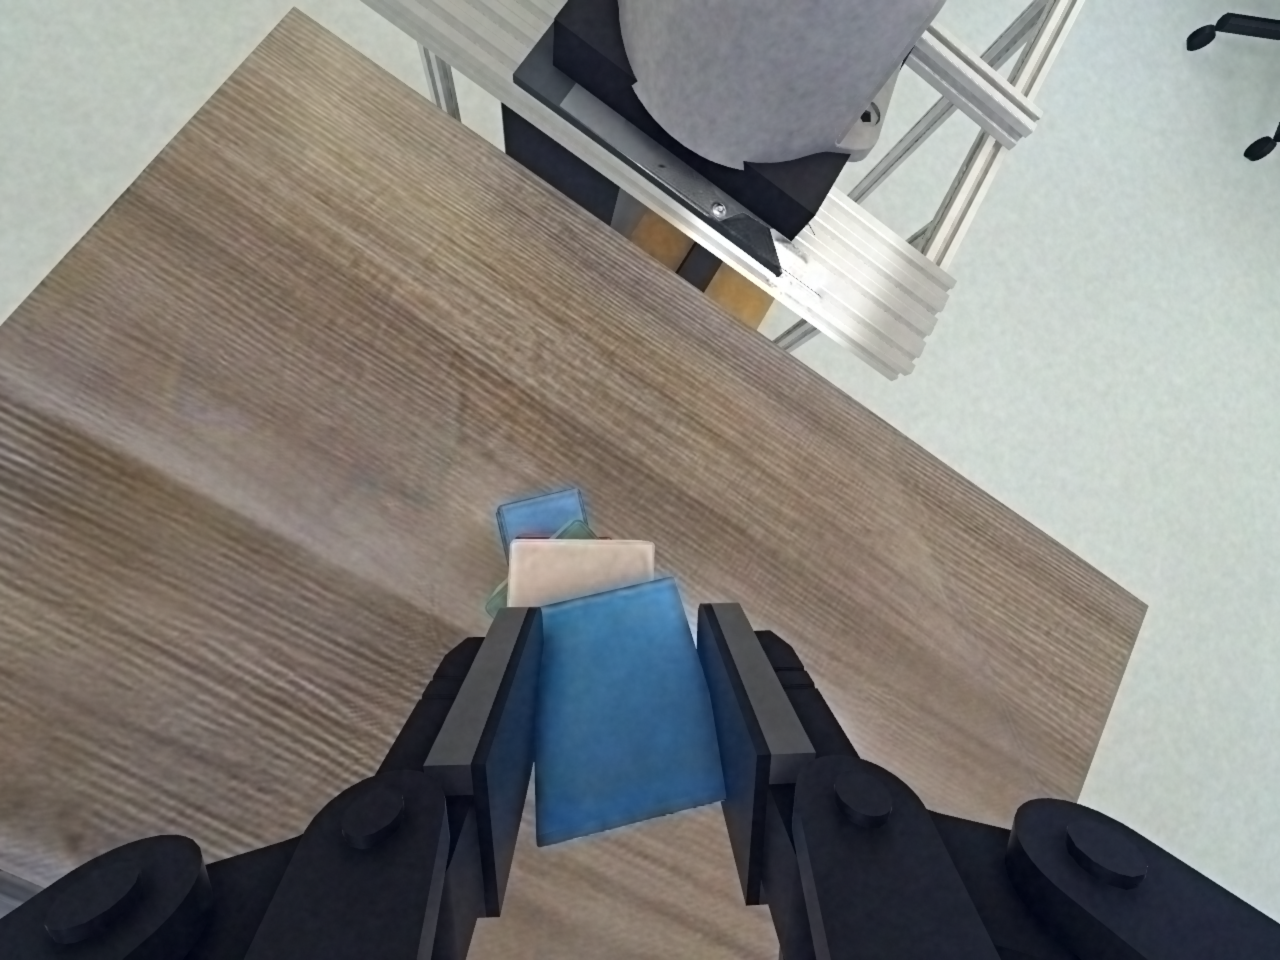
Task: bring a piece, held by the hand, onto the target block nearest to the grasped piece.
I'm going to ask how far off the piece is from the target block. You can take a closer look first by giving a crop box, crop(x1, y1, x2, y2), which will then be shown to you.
crop(380, 470, 740, 830)
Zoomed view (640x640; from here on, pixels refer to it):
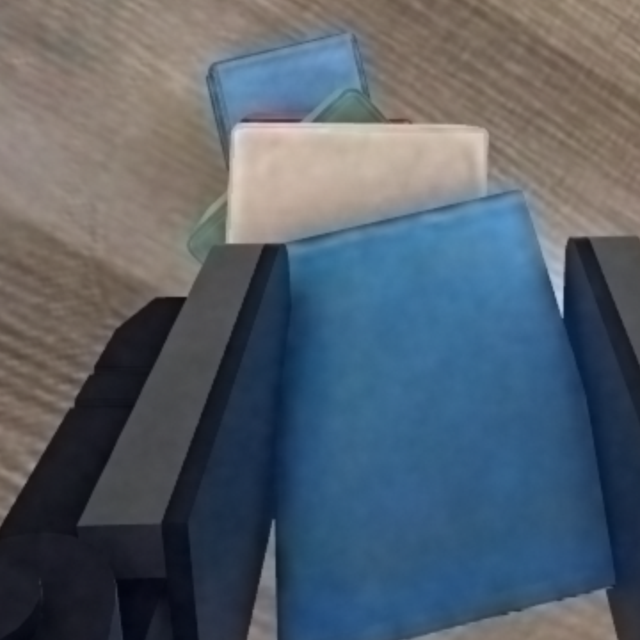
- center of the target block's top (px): (359, 251)
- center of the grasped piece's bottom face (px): (424, 339)
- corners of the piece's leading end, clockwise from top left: (269, 245), (523, 186), (578, 434), (321, 498)
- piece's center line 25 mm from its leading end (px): (424, 428)
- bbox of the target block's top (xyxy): [218, 125, 489, 386]
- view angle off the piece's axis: 16.3°

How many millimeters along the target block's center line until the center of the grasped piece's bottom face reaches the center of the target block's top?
Hard to tell from nearly end-on: probably 0 to 7 mm. A look from the side would settle it.
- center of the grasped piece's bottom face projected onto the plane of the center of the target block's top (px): (418, 329)

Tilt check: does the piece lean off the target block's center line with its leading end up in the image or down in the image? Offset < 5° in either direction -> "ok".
ok

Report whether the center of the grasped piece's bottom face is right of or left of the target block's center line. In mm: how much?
right, 7.0 mm

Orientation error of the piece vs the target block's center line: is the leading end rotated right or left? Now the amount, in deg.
right, 9.1°

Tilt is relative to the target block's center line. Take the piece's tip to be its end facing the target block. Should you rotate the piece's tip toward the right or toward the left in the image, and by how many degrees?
Toward the left, 9.1°

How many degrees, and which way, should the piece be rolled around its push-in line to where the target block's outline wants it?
13.6° clockwise.

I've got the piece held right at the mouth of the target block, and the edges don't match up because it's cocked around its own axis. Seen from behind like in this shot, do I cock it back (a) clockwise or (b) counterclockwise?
a

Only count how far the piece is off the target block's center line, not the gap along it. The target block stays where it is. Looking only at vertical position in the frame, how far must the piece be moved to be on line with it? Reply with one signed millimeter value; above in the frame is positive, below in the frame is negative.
+9.3 mm

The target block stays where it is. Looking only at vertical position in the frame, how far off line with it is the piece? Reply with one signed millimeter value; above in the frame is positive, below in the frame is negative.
-9.3 mm

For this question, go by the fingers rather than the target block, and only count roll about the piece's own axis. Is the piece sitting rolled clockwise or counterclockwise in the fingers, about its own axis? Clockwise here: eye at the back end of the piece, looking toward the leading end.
counterclockwise
